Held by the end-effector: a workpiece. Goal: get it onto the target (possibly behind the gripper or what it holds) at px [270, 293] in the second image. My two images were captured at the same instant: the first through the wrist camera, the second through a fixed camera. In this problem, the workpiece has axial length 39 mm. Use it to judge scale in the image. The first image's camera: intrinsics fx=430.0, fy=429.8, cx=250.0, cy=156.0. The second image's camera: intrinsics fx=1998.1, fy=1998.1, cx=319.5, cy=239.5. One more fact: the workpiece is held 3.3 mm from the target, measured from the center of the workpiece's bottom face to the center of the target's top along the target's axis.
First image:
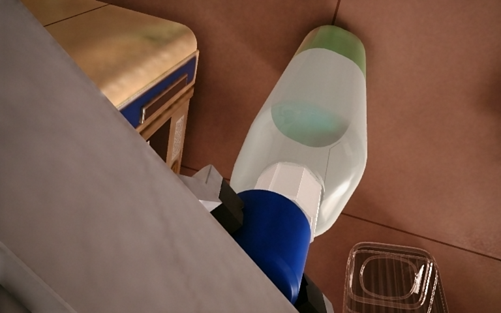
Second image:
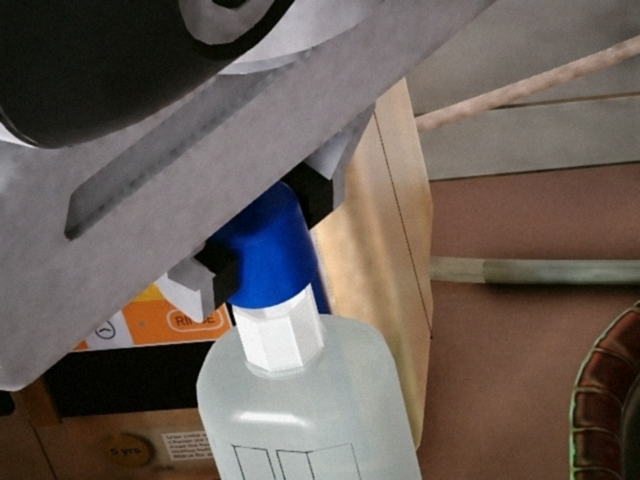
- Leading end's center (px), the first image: [264, 227]
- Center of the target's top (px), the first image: [279, 223]
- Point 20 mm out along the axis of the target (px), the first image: [267, 265]
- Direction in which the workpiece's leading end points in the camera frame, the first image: [0.26, -0.49, 0.83]
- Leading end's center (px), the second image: [268, 274]
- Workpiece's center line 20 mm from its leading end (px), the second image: [248, 220]
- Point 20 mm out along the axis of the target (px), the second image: [255, 239]
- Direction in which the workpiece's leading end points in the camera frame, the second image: [0.26, 0.75, 0.61]
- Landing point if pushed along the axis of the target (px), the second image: [271, 283]
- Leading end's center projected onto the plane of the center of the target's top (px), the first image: [267, 221]
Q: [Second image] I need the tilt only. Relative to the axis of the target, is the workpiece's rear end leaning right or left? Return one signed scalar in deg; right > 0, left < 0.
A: -4
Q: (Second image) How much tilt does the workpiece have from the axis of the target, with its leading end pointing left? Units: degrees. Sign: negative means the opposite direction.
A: -4
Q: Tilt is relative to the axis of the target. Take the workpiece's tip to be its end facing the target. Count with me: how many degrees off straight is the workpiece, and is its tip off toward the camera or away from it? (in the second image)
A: 2 degrees, toward the camera.
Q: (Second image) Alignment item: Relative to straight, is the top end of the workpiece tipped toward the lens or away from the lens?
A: The top end is tipped 2° away from the lens.
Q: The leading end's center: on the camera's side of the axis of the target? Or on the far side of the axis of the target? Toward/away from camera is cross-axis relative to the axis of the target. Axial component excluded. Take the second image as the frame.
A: Far side
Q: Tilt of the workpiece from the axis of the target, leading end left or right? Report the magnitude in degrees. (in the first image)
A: Right, 1°
